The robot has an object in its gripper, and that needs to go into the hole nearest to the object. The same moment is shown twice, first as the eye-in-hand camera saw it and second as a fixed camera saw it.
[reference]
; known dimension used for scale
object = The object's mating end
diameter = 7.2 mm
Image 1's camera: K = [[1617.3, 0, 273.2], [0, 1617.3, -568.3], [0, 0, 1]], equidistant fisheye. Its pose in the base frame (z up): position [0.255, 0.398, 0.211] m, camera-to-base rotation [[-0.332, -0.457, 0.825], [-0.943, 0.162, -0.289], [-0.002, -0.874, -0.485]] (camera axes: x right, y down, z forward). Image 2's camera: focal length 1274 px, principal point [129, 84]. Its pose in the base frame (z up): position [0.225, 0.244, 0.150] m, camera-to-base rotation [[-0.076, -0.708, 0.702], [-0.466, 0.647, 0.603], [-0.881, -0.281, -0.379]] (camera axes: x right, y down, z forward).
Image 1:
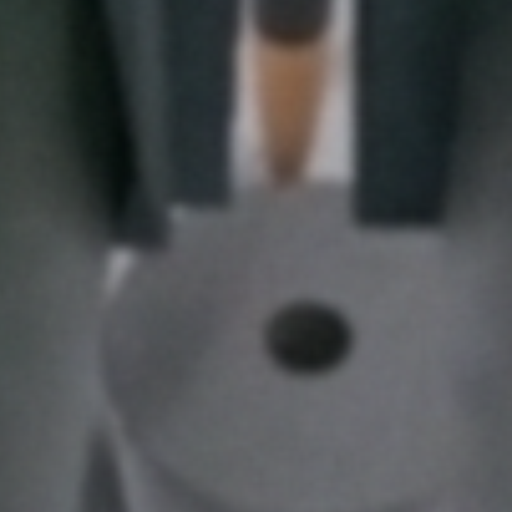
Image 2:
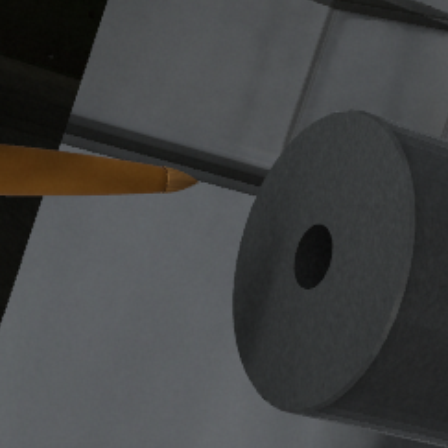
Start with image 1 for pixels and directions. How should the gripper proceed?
Swing the object's back end 12° further from the camera, pivoting on its leading end. Shift the object 2.7 mm to the right and 7.8 mm nearer to the camera. Then push it straight in.
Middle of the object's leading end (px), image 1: [286, 191]
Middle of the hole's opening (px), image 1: [308, 338]
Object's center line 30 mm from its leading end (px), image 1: [290, 72]
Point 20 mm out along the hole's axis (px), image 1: [311, 248]
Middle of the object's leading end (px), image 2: [198, 182]
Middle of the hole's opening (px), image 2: [312, 256]
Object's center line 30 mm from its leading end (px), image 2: [15, 170]
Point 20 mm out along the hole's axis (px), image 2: [199, 224]
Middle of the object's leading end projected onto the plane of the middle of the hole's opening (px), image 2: [304, 213]
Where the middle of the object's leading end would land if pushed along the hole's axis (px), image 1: [286, 281]

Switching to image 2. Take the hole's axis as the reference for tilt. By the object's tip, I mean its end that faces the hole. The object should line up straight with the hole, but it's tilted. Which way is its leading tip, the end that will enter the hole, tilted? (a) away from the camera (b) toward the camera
a

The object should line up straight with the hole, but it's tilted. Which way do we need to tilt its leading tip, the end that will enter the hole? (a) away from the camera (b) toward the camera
b

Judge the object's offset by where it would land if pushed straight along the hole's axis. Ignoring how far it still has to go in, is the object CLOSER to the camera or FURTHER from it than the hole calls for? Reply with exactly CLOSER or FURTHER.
FURTHER

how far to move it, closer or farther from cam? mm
closer, 5.6 mm
